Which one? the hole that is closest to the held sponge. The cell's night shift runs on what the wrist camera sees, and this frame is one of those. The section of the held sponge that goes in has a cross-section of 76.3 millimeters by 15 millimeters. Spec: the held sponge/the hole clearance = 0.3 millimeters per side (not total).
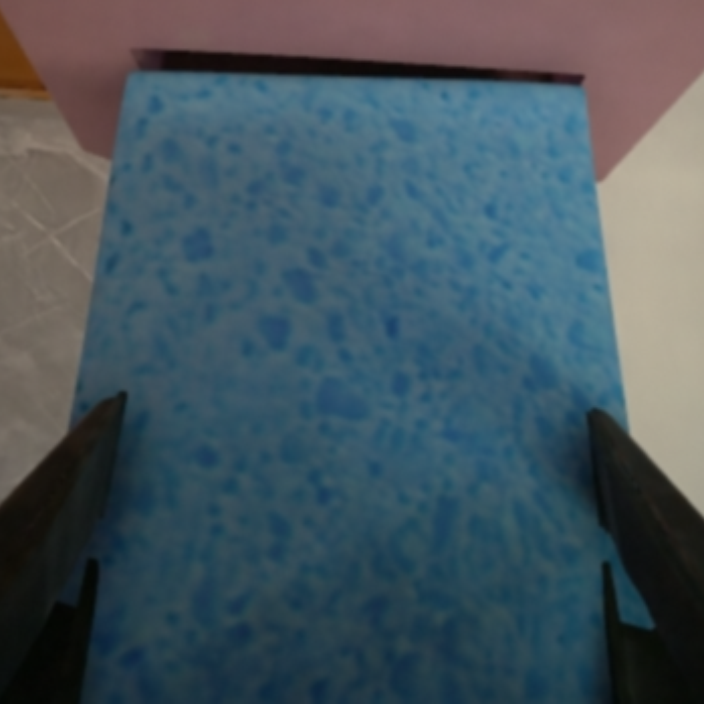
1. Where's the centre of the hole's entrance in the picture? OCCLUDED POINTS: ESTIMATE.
[356, 85]
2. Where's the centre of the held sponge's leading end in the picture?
[351, 91]
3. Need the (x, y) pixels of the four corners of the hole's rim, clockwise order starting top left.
[131, 45], [589, 74], [557, 121], [149, 96]
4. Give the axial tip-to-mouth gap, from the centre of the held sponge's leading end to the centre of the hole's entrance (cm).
0.13 cm
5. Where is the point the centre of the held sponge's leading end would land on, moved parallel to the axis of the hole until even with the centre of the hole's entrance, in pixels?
[352, 85]
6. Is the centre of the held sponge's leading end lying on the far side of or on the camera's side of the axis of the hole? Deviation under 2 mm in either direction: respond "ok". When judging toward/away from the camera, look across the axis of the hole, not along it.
ok
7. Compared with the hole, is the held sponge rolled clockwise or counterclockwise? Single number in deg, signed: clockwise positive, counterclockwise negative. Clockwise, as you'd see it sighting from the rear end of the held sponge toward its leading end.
-4
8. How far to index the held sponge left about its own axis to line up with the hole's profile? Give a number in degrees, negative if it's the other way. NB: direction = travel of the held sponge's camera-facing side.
-4
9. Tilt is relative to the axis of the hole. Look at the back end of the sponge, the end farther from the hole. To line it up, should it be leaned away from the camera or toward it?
Toward it
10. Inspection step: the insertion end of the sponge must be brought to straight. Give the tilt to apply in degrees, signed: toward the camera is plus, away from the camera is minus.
-6°
